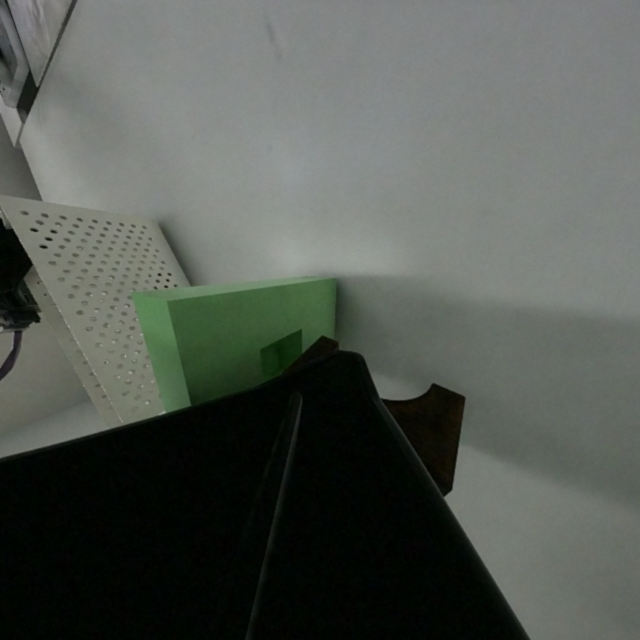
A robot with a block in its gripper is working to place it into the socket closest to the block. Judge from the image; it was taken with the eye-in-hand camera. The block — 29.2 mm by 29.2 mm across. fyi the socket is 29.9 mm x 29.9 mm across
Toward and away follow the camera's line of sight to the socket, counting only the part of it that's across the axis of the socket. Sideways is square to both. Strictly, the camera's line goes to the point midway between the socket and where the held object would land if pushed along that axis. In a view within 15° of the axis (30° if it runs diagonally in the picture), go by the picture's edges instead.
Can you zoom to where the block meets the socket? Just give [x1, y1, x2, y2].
[200, 190, 530, 520]
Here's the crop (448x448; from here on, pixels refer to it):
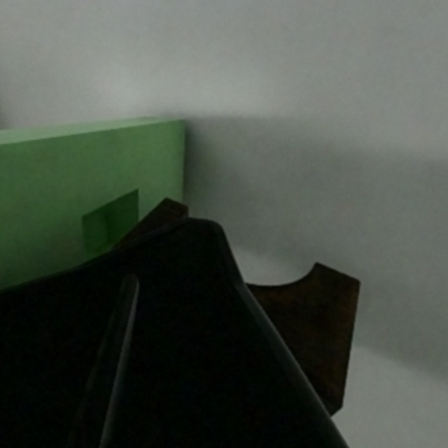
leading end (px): (144, 248)
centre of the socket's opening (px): (115, 237)
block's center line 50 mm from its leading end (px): (291, 337)
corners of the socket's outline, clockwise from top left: (81, 216), (138, 188), (139, 252), (88, 296)
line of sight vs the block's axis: 62 deg
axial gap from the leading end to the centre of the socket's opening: 11.2 mm
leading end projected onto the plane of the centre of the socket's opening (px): (120, 240)

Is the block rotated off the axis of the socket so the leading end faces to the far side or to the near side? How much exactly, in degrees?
far side, 1 deg

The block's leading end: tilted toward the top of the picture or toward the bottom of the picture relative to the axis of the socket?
up

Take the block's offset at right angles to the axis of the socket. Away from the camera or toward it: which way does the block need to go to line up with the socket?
toward

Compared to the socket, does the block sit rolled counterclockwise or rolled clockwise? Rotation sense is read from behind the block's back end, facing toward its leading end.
counterclockwise

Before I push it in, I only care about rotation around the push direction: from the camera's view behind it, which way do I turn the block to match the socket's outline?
Clockwise
